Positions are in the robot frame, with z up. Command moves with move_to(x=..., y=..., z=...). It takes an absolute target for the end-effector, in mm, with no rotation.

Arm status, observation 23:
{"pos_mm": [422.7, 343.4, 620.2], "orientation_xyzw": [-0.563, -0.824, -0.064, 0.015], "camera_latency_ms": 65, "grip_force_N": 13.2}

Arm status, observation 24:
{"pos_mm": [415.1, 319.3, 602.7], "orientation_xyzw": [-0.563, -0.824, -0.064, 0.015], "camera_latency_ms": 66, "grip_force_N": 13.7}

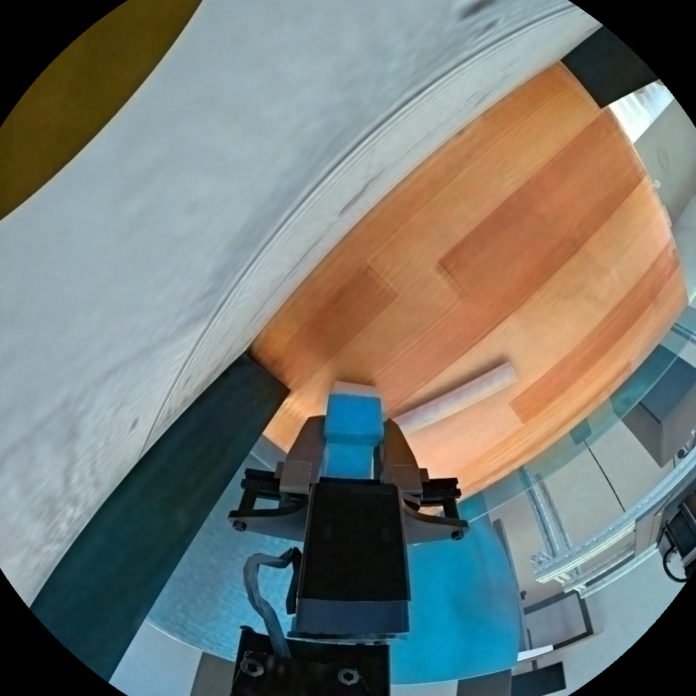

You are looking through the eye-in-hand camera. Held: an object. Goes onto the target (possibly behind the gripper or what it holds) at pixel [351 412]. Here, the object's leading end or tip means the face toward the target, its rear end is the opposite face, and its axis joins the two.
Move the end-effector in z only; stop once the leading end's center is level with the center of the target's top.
move_to(x=415.1, y=319.3, z=579.5)
